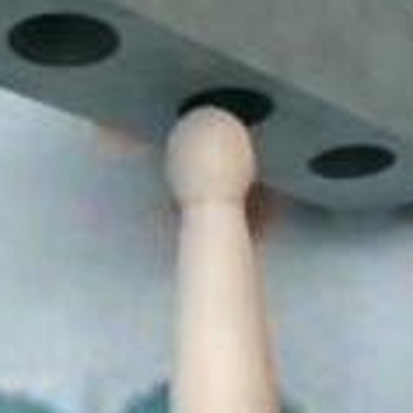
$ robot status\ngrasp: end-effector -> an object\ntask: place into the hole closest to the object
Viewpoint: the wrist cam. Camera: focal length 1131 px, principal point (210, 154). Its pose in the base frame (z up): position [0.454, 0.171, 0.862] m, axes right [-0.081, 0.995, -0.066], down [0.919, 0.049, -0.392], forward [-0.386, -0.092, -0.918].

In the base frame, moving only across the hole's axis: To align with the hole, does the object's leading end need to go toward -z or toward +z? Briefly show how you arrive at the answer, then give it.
Move to the right ≈ 3.0 mm, along [-0.13, 0.99, -0.04]
Move further from the camera ≈ 6.3 mm, along [0.00, -0.03, -1.00]
z: 3.0 × -0.04 + 6.3 × -1.0 = -6.4 mm
Final answer: -z

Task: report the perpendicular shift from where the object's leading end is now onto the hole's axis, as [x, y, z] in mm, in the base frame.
[-0.4, 2.8, -6.4]

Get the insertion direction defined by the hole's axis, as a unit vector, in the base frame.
[-0.99, -0.13, 0.00]

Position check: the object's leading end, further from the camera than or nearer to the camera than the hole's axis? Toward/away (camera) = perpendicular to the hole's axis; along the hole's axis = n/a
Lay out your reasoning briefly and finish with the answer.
Leading end at (207, 109), hole at (225, 109)
Gap along the axis ≈ 2.8 mm
Pushed straight in, it lands at (206, 93)
Its miss has a component of 17.2 px nearer to the camera
Scale that way ≈ 2.73 px/mm
Offset = 17.2 / 2.73 = 6.3 mm
Final answer: nearer

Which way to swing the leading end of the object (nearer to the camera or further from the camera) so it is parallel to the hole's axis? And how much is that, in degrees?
further, 6°

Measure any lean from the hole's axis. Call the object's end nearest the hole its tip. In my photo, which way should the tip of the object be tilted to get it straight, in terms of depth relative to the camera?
Away from the camera

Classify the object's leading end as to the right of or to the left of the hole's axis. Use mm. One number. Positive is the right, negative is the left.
-3.0

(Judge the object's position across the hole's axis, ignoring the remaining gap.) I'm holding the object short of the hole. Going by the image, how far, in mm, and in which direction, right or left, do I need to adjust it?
3.0 mm, right

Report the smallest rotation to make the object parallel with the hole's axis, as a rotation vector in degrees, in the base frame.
[1, -5, 0]

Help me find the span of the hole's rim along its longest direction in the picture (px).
98 px

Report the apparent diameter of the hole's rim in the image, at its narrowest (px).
42 px

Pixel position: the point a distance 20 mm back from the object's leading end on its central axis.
(214, 233)

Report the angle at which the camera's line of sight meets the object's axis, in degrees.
70°

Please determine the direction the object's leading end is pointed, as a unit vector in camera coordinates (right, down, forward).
[-0.05, -0.95, 0.30]

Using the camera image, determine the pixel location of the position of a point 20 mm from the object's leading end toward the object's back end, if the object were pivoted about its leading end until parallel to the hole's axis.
(213, 229)
